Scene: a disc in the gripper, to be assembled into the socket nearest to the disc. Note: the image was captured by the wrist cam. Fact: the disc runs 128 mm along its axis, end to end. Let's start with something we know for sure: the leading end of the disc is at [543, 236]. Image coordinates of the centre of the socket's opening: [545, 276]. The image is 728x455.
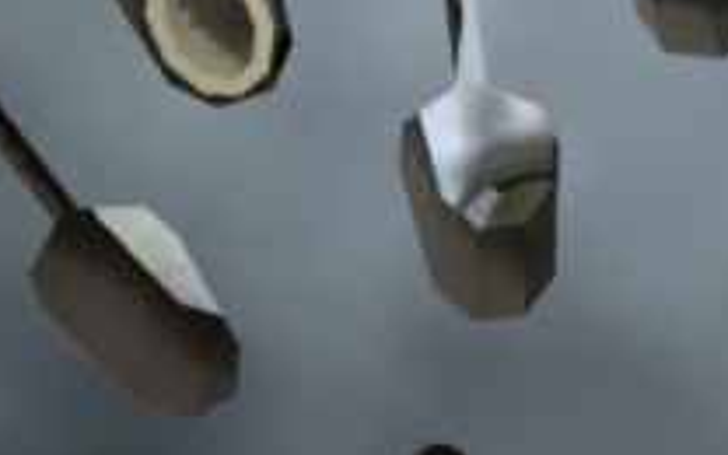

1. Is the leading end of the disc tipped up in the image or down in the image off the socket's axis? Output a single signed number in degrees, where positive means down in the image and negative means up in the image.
-11

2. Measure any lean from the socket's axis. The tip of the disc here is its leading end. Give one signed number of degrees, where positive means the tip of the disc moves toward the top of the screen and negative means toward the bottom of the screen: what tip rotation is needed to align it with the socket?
-11

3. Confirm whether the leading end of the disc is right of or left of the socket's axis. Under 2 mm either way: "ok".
ok

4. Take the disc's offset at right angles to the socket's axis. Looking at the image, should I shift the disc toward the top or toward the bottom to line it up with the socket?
Shift it toward the bottom of the image.

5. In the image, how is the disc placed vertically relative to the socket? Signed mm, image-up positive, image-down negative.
+5 mm
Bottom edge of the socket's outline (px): [545, 387]
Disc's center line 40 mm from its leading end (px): [549, 427]
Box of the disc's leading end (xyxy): [481, 178, 604, 291]
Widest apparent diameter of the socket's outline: 231 px
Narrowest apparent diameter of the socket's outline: 223 px
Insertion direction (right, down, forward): [-0.03, -0.15, 0.99]
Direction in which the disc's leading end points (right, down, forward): [-0.03, -0.33, 0.94]
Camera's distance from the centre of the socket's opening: 19.4 cm
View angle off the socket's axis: 15°

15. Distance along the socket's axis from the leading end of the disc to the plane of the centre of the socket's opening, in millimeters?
Unclear from nearly end-on: roughly 0 to 8 mm. A side view would help.
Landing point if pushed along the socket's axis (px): [543, 230]
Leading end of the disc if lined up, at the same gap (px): [545, 282]
